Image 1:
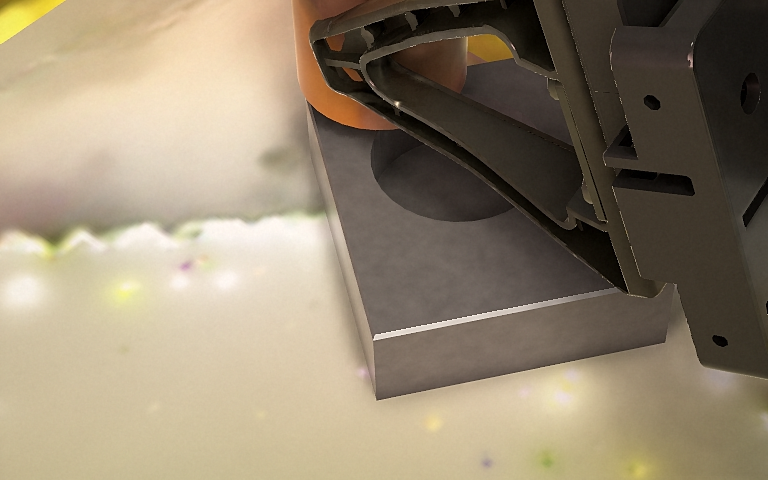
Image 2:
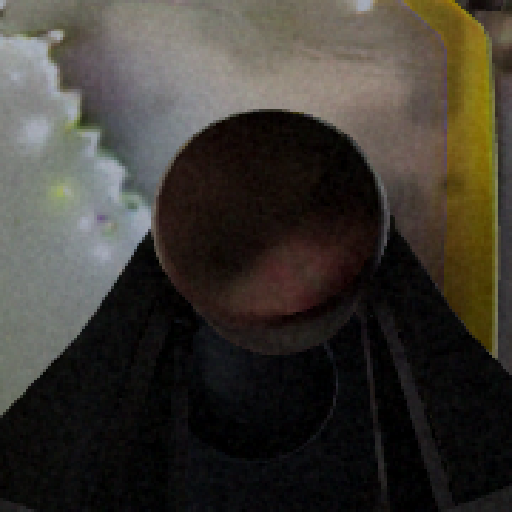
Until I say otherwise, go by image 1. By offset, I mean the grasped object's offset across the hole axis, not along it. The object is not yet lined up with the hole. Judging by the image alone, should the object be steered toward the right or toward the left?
Toward the right
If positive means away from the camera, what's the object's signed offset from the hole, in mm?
+17.0 mm
